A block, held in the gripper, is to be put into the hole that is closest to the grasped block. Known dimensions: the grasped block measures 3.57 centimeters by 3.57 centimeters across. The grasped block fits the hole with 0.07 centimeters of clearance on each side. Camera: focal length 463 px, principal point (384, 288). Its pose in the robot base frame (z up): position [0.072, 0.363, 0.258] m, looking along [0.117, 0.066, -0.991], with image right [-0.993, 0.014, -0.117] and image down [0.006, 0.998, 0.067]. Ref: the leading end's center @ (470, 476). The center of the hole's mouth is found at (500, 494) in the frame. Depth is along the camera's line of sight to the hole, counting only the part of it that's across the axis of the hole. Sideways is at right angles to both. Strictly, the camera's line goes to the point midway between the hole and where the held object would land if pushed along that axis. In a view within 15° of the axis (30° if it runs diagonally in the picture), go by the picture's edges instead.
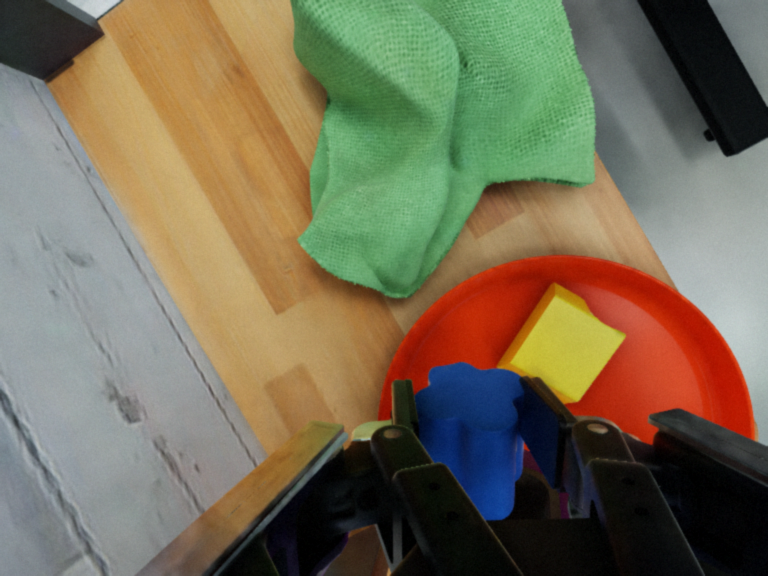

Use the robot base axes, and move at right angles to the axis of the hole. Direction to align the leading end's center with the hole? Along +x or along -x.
-x
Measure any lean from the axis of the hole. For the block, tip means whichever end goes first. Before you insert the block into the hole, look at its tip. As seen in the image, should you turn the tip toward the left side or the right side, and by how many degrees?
The left side, 9 degrees
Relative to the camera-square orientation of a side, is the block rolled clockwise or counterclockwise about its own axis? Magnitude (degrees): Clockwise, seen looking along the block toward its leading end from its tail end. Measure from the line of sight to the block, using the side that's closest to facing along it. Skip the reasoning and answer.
clockwise, 16°
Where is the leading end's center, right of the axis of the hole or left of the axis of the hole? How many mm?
left, 12 mm
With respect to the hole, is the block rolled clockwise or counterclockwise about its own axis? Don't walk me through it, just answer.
clockwise
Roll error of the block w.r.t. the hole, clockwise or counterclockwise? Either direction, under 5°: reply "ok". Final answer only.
clockwise
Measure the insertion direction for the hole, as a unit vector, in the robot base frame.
[0.17, 0.96, -0.20]
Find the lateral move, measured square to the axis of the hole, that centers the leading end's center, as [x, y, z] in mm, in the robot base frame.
[-12.8, 2.0, -1.4]
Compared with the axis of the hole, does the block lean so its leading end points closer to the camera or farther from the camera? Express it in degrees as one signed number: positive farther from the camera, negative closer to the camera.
12
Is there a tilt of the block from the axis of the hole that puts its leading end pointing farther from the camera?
yes
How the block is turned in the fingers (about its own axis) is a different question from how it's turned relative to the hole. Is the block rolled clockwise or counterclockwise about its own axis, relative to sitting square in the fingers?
clockwise
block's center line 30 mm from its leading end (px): (469, 414)
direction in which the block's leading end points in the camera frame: [0.08, 0.91, 0.41]
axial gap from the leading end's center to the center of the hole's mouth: 6 mm
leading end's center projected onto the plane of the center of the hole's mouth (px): (467, 489)
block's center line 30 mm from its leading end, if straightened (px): (485, 408)
